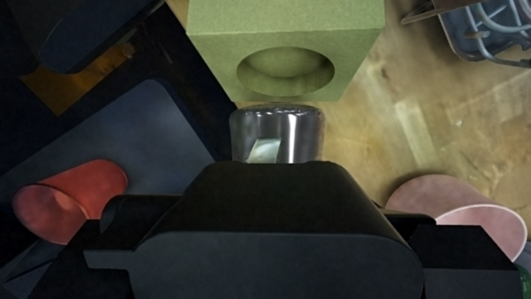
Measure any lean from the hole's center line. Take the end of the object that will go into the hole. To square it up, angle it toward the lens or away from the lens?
Away from the lens
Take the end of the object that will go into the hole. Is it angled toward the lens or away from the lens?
Toward the lens
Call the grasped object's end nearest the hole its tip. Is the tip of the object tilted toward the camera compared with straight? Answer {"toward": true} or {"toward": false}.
{"toward": true}
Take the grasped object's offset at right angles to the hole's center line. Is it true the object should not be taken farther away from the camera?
No
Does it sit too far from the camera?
No.
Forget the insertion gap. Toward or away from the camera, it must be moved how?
Away from the camera
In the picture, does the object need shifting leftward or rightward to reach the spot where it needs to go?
It needs shifting rightward.
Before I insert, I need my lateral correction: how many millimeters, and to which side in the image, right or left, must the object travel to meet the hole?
4.8 mm, right
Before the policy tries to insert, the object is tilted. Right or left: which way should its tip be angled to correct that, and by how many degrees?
Right, 2 degrees
